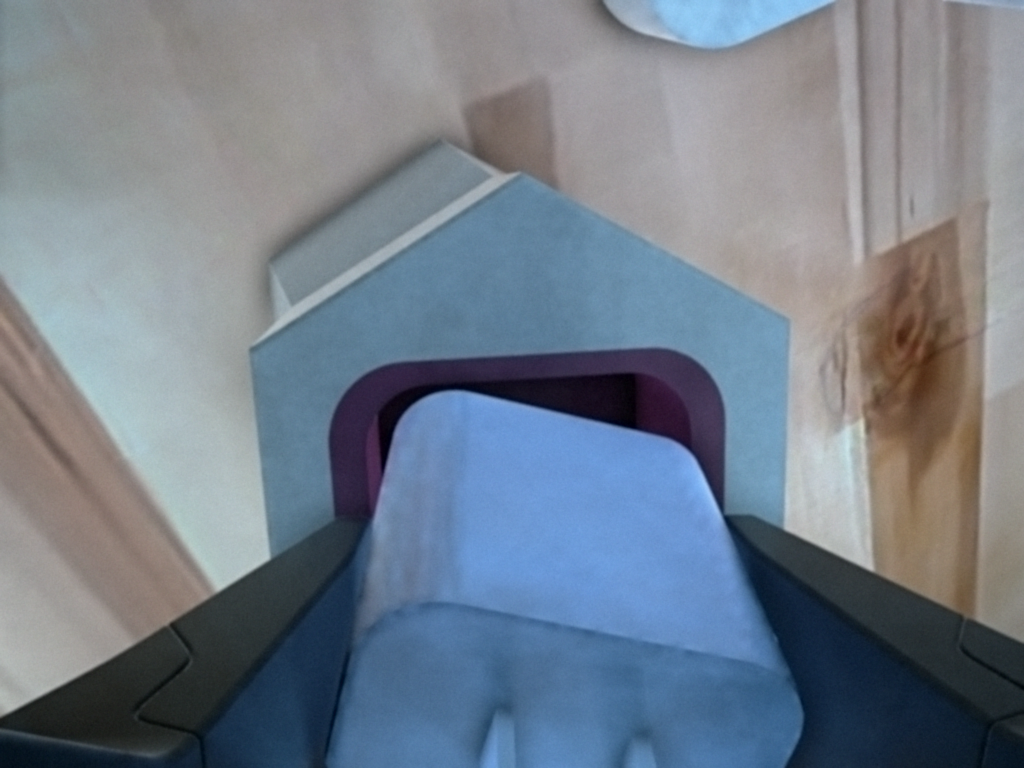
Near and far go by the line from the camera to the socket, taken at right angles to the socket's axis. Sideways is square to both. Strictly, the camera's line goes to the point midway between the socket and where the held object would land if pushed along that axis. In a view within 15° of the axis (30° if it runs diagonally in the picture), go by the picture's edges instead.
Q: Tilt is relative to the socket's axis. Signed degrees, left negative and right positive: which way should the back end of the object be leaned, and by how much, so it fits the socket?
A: +8°
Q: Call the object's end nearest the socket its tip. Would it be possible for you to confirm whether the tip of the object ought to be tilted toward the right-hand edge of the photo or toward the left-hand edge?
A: It ought to be tilted toward the left-hand edge.
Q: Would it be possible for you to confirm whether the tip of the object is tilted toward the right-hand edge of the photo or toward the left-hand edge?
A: It is tilted toward the right-hand edge.
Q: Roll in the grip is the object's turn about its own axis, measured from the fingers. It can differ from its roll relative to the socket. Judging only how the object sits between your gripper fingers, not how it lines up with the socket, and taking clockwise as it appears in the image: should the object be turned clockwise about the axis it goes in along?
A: No
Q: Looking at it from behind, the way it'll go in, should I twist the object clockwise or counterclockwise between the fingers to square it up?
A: counterclockwise
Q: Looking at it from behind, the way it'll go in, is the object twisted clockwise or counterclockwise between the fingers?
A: clockwise
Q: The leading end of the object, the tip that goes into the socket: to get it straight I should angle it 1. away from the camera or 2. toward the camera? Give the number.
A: 1
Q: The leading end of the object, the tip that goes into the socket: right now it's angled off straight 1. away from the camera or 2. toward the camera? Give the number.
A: 2
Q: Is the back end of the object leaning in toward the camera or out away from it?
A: away
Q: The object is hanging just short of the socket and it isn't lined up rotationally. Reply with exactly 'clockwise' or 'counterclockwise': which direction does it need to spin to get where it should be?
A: counterclockwise
